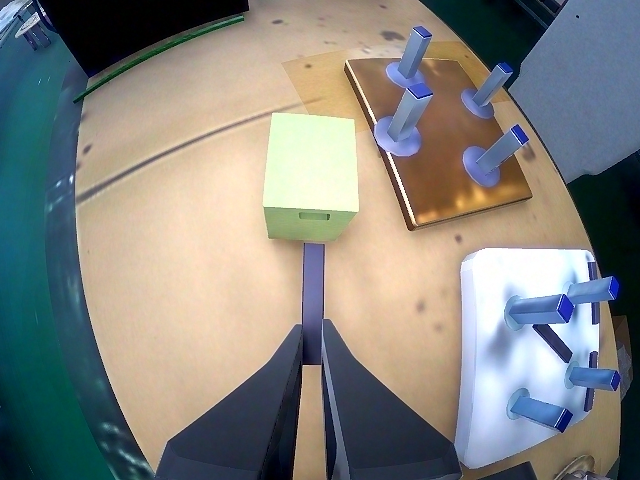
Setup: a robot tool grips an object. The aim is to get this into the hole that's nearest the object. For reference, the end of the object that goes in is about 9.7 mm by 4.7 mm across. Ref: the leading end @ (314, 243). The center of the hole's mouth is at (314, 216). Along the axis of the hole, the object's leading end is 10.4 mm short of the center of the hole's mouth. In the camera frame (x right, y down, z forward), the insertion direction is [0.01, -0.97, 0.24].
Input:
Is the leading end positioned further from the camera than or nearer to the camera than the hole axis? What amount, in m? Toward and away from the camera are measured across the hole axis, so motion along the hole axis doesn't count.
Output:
further, 0.0054 m
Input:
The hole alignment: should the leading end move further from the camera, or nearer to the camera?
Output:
nearer
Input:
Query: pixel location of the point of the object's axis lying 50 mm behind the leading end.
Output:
(311, 359)
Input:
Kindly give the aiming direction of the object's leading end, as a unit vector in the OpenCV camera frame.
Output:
[0.02, -0.97, 0.25]
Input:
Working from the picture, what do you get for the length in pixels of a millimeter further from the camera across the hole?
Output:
0.8
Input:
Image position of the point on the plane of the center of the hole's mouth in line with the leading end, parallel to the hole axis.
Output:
(314, 220)
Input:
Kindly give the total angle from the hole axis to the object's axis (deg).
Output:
1°
